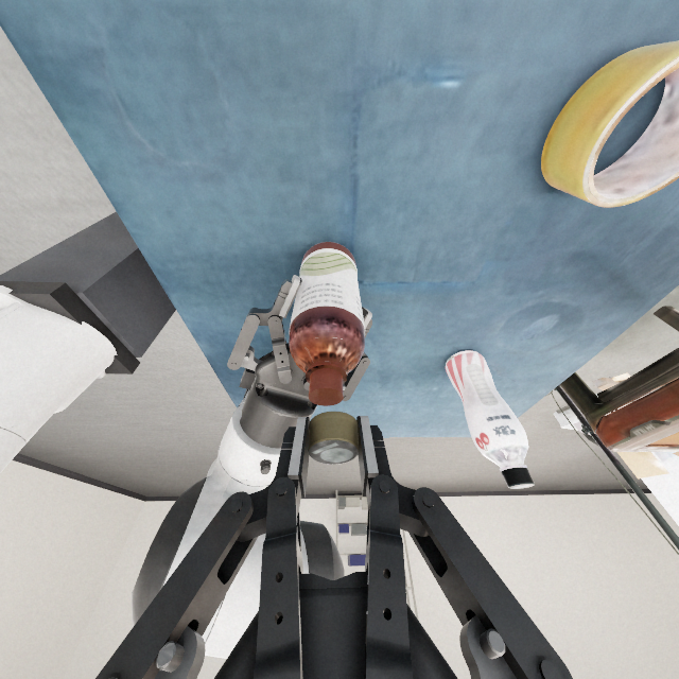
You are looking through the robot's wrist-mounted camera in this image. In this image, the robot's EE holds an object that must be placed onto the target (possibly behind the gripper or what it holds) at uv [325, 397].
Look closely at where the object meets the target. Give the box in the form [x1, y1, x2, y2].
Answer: [260, 330, 380, 450]
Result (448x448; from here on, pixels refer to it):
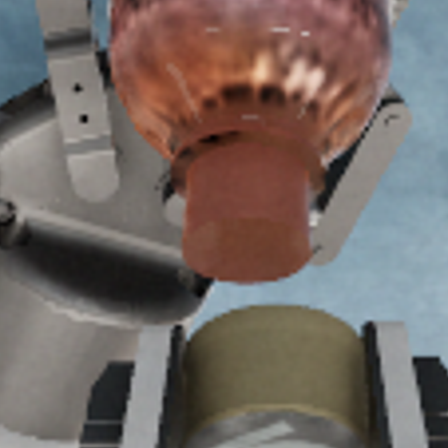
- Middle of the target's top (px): (246,252)
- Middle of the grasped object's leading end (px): (275,356)
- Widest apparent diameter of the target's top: 132 px
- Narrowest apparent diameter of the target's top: 66 px
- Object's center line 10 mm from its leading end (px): (275,413)
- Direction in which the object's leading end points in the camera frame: [-0.02, -0.62, 0.78]
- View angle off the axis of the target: 61°
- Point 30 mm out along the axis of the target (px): (242,413)
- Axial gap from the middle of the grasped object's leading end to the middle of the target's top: 23 mm
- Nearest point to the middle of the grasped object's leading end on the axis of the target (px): (243,370)
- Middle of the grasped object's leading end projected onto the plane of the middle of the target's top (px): (275,237)

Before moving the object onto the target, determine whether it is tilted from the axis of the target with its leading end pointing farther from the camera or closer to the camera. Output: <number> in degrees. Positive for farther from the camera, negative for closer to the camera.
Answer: 8

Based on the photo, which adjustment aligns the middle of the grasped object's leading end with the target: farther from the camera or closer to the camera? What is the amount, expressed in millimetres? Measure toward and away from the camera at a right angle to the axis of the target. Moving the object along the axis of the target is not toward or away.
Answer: 6 mm farther

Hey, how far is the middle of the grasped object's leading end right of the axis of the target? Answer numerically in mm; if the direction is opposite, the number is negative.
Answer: 5

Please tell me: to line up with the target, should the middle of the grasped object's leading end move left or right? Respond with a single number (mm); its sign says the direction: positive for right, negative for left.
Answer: -5
